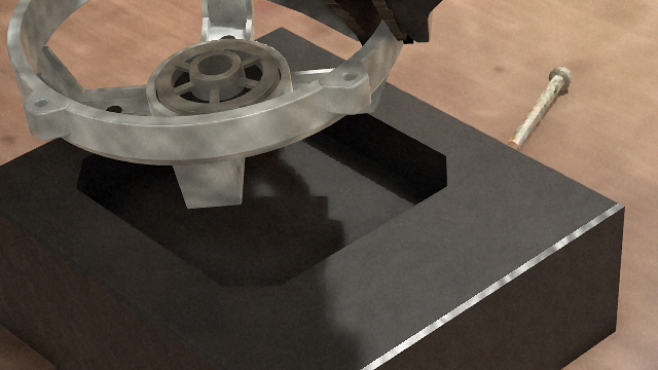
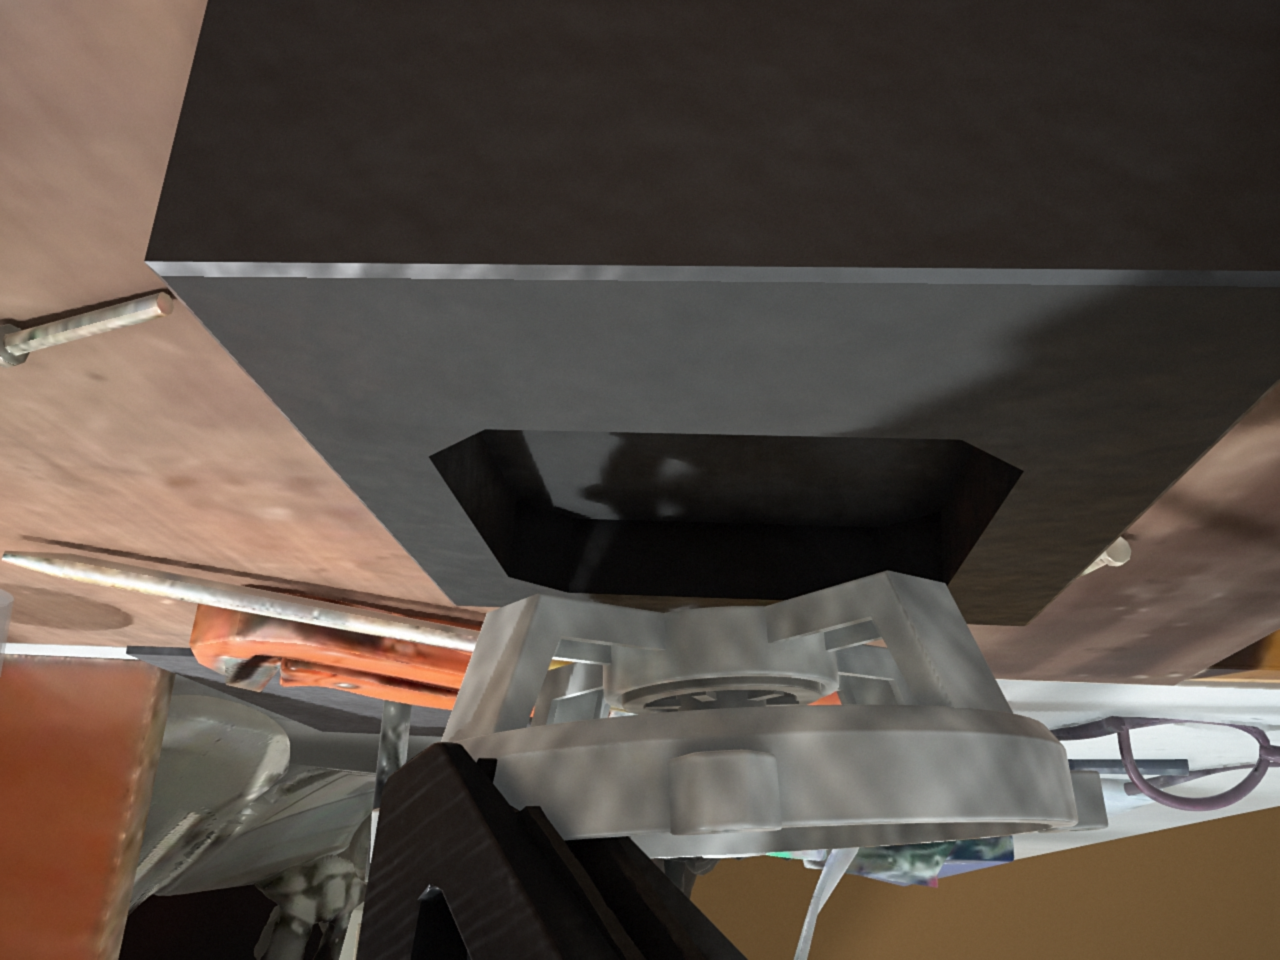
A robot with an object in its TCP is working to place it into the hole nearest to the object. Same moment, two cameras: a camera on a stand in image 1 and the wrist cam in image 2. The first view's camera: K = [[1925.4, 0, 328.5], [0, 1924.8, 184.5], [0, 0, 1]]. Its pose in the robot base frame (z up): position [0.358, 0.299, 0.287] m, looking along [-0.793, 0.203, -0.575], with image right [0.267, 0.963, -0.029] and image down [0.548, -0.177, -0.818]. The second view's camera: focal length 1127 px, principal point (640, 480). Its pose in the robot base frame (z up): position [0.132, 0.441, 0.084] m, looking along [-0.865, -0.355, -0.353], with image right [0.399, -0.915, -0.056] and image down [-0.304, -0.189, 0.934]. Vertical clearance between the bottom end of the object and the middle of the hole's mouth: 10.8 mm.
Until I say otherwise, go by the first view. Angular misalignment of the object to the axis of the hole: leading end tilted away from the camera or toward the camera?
Away
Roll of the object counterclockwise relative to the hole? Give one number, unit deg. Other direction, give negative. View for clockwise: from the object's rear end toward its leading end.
0.8
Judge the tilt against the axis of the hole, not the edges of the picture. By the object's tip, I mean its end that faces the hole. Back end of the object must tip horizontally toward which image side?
Right
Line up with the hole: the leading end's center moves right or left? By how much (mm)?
Right, 8.1 mm
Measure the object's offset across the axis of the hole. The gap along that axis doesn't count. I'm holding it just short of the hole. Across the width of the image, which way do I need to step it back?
To the right.
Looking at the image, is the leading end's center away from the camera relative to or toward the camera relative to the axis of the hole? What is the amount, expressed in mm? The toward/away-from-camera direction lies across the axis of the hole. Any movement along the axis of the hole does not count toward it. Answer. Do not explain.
Away, 10.4 mm
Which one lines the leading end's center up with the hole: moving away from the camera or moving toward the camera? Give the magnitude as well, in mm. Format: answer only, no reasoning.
Toward, 10.4 mm
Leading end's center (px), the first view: (223, 110)
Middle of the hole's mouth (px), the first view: (262, 172)
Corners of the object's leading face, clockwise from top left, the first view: (46, 125), (232, 11), (402, 95), (212, 225)
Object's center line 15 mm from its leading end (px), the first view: (213, 57)
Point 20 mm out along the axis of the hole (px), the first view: (258, 98)
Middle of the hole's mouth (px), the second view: (720, 533)
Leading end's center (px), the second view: (716, 633)
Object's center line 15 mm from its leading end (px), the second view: (724, 739)
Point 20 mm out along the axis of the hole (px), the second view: (716, 680)
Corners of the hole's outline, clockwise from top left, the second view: (408, 427), (1043, 441), (934, 605), (517, 591)
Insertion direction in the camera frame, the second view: [0.06, -0.93, 0.35]
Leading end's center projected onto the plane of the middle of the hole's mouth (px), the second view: (719, 561)
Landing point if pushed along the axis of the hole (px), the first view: (226, 149)
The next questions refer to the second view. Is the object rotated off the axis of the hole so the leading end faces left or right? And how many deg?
Left, 5.7°
